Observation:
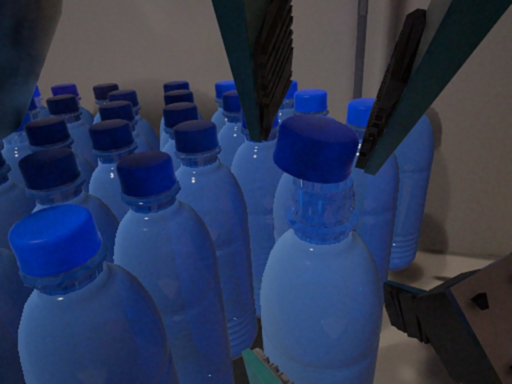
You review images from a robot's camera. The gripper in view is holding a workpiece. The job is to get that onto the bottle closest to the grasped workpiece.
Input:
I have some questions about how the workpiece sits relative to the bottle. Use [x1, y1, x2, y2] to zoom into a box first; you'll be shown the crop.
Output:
[260, 120, 410, 270]
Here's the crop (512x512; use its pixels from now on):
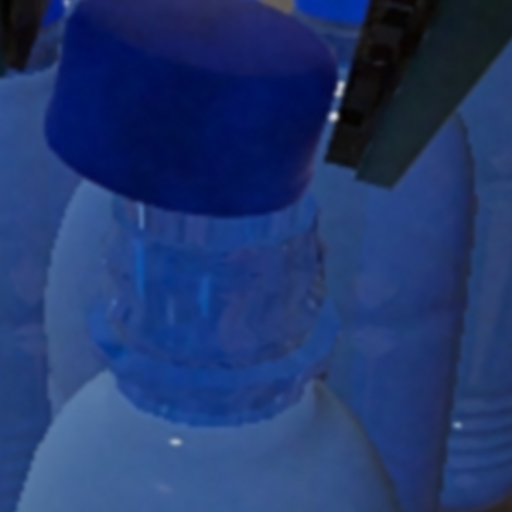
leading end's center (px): (175, 147)
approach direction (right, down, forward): [0.07, 0.89, 0.46]
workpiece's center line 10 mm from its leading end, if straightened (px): (176, 58)
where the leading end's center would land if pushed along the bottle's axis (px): (175, 240)
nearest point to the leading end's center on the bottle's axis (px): (215, 114)
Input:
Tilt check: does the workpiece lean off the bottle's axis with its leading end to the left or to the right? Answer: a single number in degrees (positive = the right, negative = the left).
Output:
-13
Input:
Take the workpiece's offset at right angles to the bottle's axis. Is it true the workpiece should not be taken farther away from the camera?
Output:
No
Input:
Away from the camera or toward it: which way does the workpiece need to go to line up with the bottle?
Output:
away
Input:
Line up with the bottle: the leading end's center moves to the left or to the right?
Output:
right
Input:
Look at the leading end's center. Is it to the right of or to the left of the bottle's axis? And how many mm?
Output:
left, 4.2 mm
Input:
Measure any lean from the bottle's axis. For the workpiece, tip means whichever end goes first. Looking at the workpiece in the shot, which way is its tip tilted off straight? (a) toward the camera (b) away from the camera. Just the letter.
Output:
b
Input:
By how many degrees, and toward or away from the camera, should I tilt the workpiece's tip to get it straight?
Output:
2 degrees, toward the camera.
